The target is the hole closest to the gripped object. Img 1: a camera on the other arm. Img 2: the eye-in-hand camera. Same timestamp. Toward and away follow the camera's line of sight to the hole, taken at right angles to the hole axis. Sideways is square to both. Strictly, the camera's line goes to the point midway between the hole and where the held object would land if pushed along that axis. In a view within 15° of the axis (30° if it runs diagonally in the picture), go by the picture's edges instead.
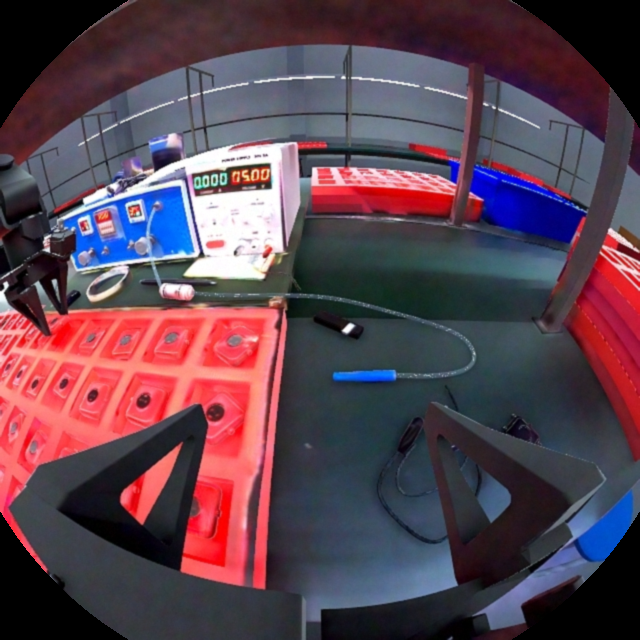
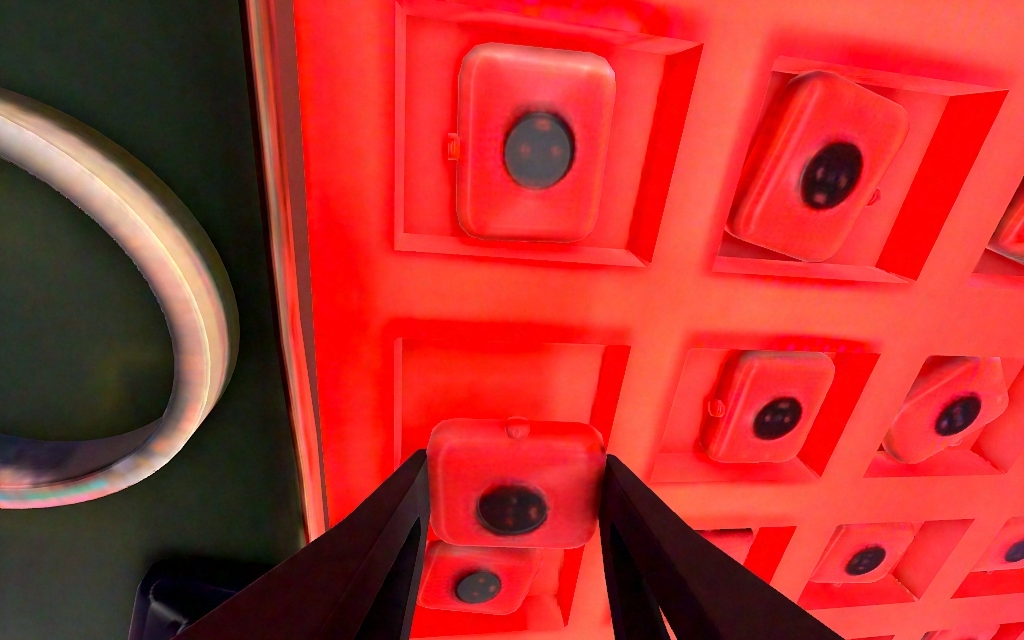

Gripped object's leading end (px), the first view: (57, 327)
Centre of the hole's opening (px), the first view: (64, 335)
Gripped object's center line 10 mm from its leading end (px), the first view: (53, 321)
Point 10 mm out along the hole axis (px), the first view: (60, 330)
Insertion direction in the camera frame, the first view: [0.01, 0.74, 0.67]
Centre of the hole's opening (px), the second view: (508, 418)
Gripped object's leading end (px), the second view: (515, 473)
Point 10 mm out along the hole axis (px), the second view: (513, 442)
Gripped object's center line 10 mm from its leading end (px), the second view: (514, 505)
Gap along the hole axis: 15.4 mm
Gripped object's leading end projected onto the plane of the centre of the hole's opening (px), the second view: (507, 434)
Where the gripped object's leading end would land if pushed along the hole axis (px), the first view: (62, 335)

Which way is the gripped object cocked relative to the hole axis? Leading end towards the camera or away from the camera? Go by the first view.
Towards

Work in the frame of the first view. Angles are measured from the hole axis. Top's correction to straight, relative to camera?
4° toward the camera.

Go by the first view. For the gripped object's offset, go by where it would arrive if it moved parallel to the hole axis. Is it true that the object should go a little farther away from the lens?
No

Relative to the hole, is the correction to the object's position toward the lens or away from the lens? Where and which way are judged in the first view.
Toward the lens

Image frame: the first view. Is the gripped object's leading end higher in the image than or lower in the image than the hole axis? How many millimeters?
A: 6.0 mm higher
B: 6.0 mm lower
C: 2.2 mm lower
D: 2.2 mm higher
C

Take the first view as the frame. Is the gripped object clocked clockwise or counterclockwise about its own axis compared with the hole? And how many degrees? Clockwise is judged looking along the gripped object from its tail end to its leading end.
Counterclockwise, 5°

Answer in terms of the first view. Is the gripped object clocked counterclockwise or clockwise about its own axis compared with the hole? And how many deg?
Counterclockwise, 5°

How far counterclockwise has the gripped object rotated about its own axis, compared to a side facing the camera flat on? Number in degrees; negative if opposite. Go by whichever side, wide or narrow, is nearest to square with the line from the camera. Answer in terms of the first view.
30
